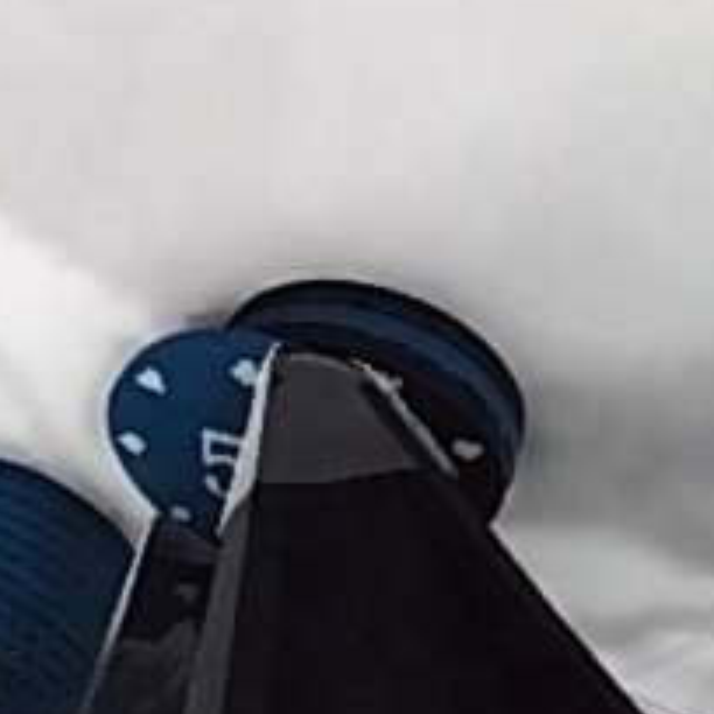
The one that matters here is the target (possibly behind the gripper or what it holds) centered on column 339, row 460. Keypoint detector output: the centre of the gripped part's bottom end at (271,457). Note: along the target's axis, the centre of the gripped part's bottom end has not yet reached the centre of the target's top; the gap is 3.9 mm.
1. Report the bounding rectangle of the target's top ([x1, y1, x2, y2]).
[185, 343, 504, 554]

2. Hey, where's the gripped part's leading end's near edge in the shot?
(315,350)

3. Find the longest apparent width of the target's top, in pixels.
331

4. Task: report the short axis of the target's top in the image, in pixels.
190

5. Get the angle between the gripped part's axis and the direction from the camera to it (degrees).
53

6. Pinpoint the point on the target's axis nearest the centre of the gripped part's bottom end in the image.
(328,486)

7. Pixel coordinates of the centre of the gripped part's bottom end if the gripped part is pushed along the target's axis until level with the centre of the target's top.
(283,431)

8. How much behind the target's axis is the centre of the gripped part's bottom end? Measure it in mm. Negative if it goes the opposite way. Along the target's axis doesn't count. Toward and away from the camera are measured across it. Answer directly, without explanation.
-0.9

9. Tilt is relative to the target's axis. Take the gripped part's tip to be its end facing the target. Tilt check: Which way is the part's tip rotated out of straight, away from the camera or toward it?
The tip is rotated 3° away from the camera.

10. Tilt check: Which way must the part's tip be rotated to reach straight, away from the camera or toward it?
The tip must be rotated 3° toward the camera.

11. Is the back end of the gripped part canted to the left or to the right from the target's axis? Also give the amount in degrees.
1° left
